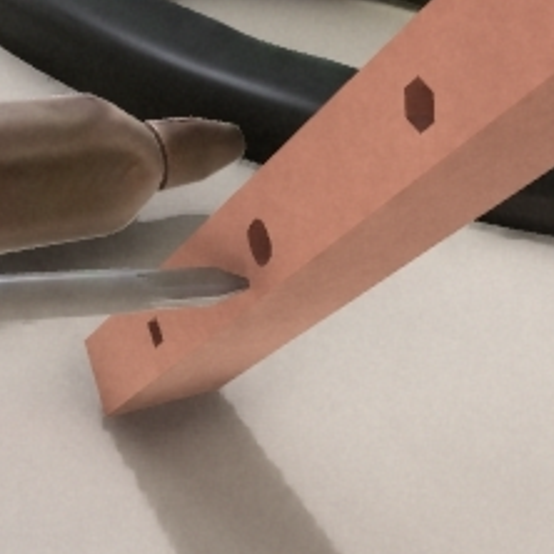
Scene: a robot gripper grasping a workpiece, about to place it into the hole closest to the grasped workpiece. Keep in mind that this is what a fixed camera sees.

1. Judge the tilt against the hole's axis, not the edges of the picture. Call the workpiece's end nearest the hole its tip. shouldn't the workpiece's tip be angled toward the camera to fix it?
no
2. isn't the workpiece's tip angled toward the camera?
yes
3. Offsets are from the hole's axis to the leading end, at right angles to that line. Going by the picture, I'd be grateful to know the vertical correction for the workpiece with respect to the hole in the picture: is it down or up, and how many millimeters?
Up, 5 mm
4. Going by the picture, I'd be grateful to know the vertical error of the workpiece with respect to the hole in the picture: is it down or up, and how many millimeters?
Down, 5 mm
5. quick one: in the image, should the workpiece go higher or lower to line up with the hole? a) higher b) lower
a
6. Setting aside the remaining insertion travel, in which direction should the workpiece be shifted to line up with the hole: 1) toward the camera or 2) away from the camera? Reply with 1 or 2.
1
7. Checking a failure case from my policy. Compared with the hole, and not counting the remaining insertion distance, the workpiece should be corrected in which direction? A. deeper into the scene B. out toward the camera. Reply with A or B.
B
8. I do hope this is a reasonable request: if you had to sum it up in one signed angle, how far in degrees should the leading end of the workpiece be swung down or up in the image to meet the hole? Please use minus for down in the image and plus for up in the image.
+8°
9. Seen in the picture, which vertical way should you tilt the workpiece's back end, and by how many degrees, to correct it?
Down, 8°
